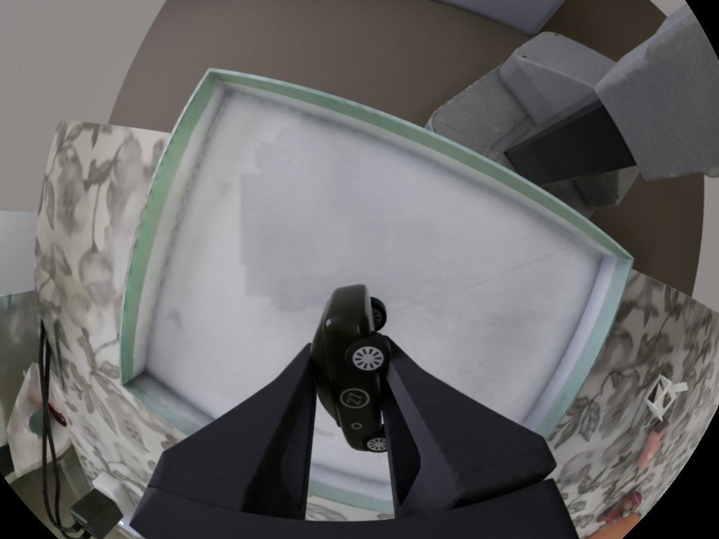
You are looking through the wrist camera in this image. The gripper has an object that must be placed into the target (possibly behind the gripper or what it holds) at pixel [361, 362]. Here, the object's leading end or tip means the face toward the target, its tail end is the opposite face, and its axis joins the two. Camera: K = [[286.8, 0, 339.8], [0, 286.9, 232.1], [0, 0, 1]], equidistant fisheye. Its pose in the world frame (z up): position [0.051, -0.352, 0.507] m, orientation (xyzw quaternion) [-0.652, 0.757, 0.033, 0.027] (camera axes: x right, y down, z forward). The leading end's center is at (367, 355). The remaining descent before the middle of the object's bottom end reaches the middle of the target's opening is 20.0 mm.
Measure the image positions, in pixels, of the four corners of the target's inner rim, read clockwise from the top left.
(203, 68), (632, 255), (470, 519), (116, 384)

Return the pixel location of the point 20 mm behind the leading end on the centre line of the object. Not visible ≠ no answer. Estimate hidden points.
(366, 387)

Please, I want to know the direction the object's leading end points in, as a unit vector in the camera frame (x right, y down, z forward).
[0.09, -0.21, 0.97]

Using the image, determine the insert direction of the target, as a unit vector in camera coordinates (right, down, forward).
[0.08, -0.02, 1.00]

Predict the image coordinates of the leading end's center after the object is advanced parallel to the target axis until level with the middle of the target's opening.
(367, 338)

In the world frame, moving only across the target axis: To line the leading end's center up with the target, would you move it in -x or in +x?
-x

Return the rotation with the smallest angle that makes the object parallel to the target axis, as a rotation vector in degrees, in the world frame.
[2, 11, 0]

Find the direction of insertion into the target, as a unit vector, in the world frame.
[0.00, 0.00, -1.00]

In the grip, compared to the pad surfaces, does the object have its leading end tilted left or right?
Right

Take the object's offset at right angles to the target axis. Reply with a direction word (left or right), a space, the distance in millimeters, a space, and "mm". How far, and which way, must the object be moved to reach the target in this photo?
left 2 mm

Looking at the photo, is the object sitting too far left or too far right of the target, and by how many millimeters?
Too far right, 2 mm

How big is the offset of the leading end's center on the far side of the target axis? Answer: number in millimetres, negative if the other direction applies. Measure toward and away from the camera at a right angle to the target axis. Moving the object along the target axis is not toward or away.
-14

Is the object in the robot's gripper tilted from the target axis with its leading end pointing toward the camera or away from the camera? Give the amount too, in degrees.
11.4° toward

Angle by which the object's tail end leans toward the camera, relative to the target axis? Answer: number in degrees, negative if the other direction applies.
-11.4

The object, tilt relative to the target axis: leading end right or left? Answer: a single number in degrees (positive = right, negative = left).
0.8

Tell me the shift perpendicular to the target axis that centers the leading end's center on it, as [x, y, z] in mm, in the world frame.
[-13.1, 4.2, 0.0]
